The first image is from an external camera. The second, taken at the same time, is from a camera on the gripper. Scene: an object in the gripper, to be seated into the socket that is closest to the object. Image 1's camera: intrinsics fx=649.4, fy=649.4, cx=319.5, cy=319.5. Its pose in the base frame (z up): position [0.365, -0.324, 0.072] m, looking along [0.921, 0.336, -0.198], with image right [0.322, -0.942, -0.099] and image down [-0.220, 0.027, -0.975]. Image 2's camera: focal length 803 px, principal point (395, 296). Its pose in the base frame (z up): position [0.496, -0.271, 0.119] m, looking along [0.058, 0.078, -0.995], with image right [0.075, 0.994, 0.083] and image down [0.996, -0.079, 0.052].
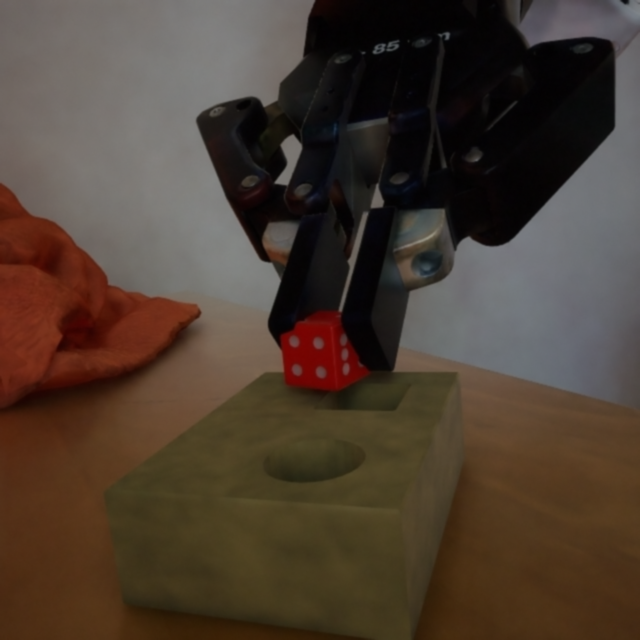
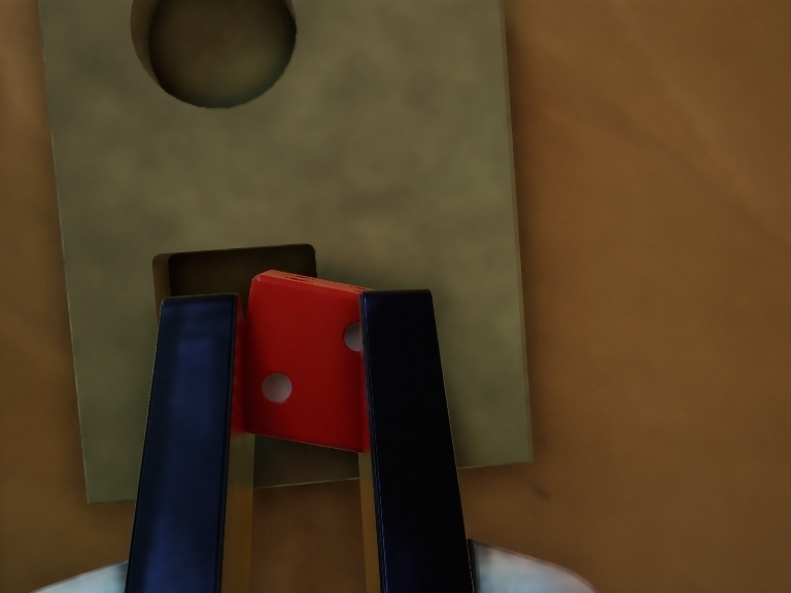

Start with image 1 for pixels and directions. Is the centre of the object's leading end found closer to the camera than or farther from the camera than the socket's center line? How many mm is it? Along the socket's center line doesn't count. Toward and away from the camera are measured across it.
farther, 5.4 mm
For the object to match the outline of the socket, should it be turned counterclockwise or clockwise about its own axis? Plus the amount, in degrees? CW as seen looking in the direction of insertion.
counterclockwise, 15.6°
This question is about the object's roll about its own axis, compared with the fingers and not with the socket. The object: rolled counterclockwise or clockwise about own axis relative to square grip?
clockwise
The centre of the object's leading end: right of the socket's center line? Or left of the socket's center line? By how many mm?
left, 8.0 mm
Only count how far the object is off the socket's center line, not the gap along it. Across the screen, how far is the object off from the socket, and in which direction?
8.0 mm to the left
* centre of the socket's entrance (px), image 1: (364, 396)
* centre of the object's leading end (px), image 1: (328, 379)
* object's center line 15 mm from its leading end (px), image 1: (323, 319)
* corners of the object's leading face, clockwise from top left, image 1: (283, 385), (320, 368), (372, 373), (338, 392)
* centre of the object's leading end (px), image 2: (320, 346)
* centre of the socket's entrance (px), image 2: (240, 328)
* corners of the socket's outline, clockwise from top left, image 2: (151, 254), (314, 242), (327, 400), (166, 414)
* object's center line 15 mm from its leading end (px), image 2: (317, 366)
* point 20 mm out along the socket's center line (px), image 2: (216, 347)
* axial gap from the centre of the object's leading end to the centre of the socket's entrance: 3.1 mm
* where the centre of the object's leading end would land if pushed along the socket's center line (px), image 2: (320, 343)
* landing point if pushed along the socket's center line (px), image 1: (329, 392)
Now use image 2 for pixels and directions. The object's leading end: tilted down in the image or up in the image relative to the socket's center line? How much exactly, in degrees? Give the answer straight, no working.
up, 0.7°
